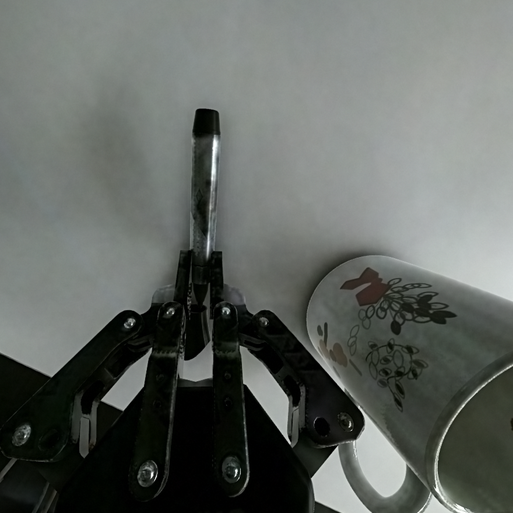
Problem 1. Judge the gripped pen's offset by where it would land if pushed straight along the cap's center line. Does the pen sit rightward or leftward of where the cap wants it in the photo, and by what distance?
Rightward, 3 mm

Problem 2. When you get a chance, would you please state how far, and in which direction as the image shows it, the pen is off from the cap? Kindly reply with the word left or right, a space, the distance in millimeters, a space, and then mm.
right 3 mm

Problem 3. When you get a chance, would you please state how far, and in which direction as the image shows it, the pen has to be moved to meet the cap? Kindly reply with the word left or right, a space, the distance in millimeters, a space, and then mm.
left 3 mm

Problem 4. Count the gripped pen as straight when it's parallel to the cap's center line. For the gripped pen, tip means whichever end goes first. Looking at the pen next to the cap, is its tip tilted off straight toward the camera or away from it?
Its tip is tilted off away from the camera.

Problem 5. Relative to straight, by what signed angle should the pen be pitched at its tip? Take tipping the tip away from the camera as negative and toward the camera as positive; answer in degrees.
+11°

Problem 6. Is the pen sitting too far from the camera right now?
No

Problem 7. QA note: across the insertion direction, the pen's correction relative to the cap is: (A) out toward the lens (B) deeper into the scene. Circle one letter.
B

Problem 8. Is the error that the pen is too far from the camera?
No
